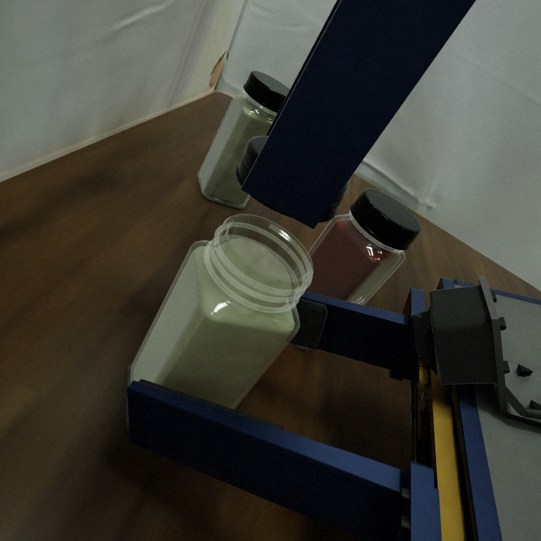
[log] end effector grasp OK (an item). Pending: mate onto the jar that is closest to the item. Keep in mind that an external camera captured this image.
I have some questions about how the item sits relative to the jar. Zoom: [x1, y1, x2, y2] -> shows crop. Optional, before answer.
[180, 130, 390, 340]
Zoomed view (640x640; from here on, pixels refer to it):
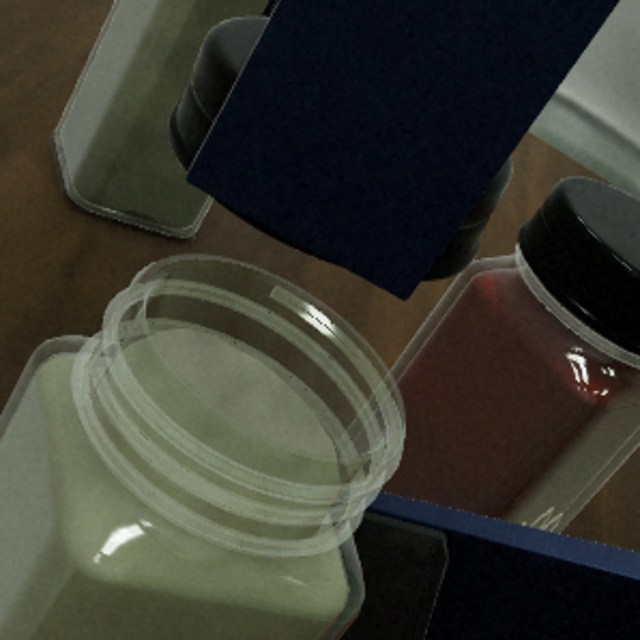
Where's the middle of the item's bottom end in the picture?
(323, 185)
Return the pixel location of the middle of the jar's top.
(275, 352)
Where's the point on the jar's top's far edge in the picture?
(311, 290)
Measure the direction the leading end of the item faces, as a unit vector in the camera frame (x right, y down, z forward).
[-0.37, 0.76, 0.54]
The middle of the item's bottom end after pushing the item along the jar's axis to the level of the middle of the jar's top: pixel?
(283, 251)
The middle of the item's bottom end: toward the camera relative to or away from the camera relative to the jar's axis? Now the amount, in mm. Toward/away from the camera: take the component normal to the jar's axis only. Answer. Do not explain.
Away, 23.4 mm
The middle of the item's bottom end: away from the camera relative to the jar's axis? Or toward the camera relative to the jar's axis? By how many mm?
Away, 23.4 mm
